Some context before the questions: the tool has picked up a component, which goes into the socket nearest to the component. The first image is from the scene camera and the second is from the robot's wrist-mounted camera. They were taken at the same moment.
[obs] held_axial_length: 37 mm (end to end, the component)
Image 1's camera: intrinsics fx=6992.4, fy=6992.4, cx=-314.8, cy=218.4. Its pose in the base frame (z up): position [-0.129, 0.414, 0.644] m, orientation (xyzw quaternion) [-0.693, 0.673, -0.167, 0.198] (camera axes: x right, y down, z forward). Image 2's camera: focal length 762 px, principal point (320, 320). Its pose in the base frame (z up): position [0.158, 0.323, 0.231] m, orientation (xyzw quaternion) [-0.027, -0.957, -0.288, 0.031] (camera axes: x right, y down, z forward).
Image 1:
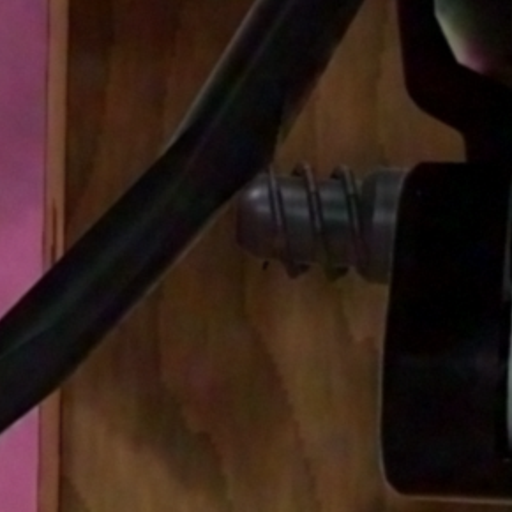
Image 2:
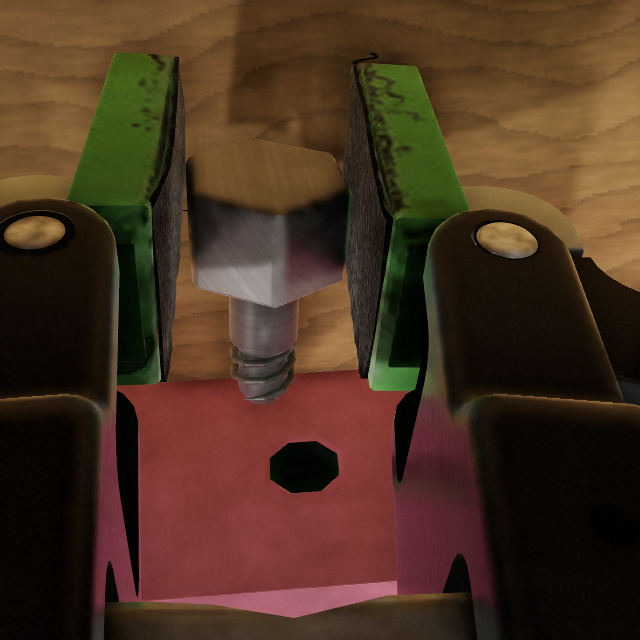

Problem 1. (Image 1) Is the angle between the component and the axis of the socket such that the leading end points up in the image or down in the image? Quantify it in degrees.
4° up
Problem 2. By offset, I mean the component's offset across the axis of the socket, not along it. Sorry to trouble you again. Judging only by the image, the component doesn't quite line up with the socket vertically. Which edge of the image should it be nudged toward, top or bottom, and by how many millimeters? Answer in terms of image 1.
Bottom, 4.9 mm
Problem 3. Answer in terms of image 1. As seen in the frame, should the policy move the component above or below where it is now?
Below
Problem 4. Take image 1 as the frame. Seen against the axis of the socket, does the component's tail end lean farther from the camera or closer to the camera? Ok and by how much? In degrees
2° closer
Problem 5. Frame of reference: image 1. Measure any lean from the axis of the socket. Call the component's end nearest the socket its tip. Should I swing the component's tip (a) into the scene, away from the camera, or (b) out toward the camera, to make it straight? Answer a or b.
b
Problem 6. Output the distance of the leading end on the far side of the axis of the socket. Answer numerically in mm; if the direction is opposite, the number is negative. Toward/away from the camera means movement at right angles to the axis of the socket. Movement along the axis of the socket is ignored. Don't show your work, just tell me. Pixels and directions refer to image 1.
3.3
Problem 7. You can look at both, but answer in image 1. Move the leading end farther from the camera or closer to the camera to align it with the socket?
Closer
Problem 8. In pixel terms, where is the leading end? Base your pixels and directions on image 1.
(236, 215)
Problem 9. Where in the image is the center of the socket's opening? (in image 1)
(53, 273)
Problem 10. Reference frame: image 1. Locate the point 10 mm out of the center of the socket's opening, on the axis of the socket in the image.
(174, 273)
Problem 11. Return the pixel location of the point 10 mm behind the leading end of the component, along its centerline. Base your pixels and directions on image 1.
(357, 224)
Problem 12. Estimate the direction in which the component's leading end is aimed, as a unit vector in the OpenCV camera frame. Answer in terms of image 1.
[-0.99, -0.08, 0.12]
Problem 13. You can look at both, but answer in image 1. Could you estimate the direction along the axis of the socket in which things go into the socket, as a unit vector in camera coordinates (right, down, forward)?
[-1.00, -0.01, 0.08]
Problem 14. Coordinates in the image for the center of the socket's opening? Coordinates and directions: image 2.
(304, 462)
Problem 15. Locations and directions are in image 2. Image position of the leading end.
(262, 394)
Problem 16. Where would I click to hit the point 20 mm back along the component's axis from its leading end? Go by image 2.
(264, 284)
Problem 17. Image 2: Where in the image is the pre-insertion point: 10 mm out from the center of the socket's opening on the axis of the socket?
(301, 418)
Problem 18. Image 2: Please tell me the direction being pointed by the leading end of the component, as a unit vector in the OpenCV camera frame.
[-0.06, 0.82, 0.57]
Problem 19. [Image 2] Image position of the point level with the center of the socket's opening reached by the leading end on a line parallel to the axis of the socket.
(268, 463)
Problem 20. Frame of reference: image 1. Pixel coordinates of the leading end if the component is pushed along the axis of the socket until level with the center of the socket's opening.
(55, 214)
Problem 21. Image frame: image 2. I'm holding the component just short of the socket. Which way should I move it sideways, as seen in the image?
Right.
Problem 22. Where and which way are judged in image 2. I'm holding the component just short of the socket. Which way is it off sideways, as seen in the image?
Left.
